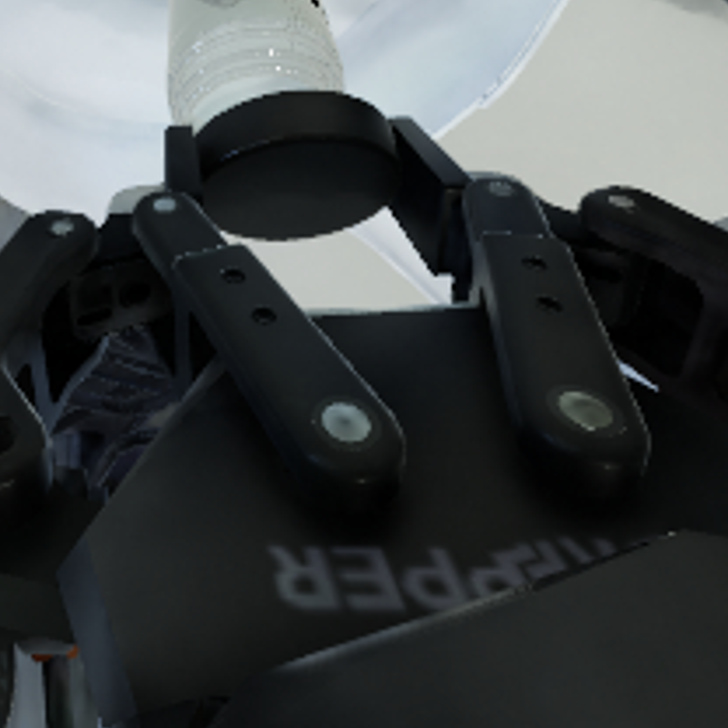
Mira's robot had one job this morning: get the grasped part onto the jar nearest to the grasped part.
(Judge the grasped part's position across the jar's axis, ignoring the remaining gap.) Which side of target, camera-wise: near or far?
Far.
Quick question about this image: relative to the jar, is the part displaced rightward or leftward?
It's displaced rightward.
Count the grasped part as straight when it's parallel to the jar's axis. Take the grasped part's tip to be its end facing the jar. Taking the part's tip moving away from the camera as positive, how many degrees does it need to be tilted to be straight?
10.4°
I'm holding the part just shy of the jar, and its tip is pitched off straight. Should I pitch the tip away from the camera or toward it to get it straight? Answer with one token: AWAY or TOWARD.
AWAY
